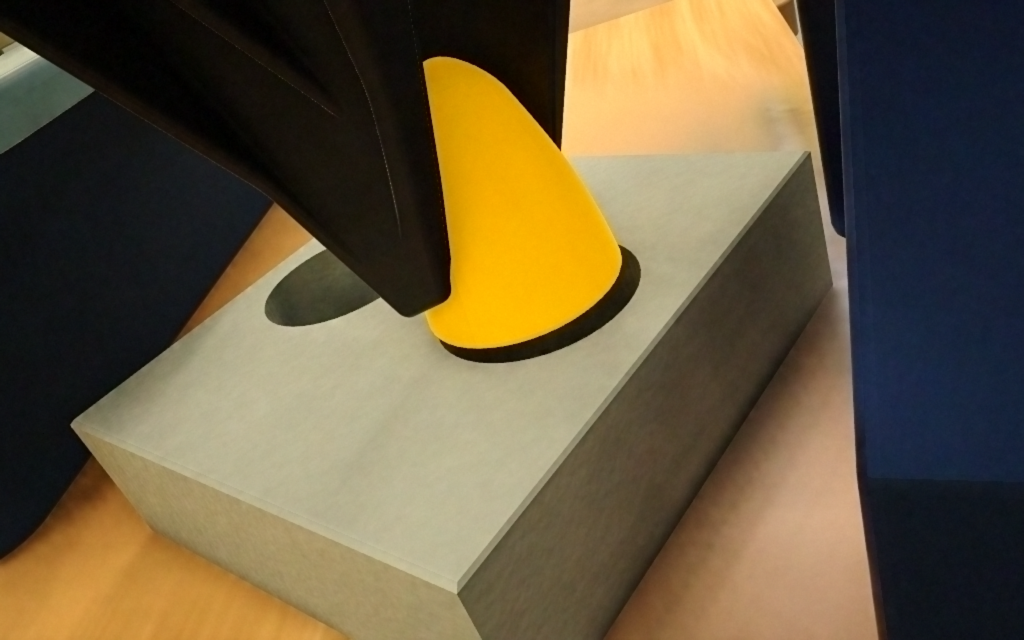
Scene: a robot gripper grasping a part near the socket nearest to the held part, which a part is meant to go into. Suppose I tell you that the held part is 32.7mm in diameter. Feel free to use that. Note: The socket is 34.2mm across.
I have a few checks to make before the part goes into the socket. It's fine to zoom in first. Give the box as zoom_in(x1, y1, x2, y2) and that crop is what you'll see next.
zoom_in(340, 0, 810, 470)
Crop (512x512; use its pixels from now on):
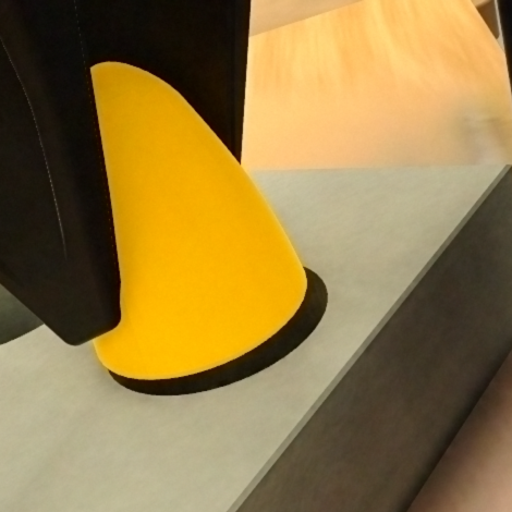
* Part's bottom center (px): (201, 314)
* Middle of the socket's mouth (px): (214, 322)
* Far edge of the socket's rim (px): (195, 274)
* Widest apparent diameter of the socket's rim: 233 px
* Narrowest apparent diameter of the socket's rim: 114 px
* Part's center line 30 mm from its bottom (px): (125, 127)
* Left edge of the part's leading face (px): (98, 355)
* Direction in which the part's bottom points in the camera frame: [0.34, 0.81, 0.48]
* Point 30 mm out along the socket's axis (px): (143, 136)
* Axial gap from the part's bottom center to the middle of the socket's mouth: 1.5 mm
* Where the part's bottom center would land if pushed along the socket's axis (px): (204, 323)
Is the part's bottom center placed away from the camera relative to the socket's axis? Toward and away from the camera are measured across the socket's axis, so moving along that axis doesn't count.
Yes
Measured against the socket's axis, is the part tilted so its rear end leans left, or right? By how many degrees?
Left, 1°
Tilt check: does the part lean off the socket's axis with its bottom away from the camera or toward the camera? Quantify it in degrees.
Toward, 1°
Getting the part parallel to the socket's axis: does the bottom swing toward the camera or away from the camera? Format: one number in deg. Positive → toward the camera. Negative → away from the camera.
-1
